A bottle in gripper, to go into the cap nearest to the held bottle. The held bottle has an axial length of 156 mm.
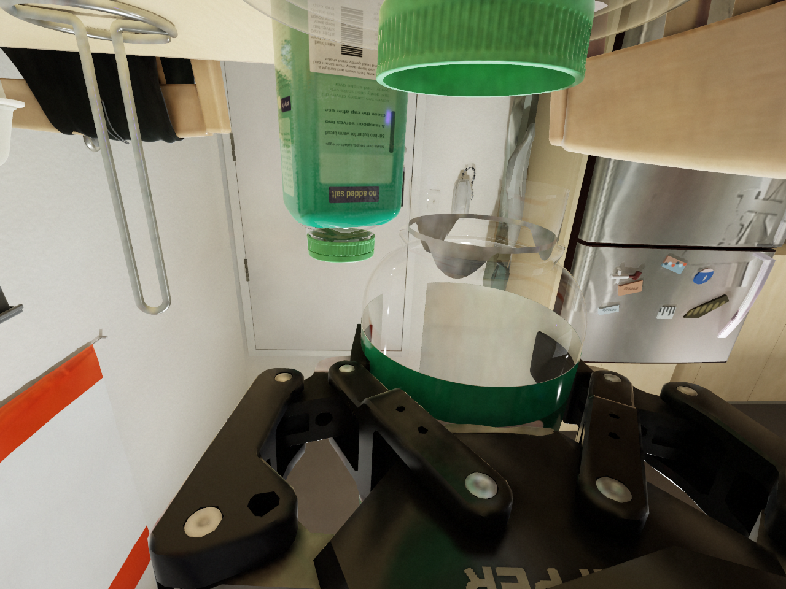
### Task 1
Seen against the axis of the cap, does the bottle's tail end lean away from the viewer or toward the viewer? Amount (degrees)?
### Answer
1° away
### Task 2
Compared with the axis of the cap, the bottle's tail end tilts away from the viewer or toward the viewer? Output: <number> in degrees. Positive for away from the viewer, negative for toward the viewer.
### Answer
1
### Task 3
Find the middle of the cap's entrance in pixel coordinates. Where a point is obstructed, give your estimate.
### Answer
(474, 81)
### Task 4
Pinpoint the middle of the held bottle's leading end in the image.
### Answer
(485, 183)
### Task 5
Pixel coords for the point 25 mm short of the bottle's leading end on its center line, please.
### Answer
(475, 256)
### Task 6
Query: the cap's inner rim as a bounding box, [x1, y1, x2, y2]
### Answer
[383, 61, 576, 94]
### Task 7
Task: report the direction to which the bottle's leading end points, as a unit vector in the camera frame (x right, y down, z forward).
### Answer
[0.04, -0.92, -0.40]
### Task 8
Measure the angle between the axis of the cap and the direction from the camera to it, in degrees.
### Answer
82
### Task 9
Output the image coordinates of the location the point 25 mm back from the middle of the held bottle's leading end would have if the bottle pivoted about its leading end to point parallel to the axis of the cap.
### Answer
(475, 257)
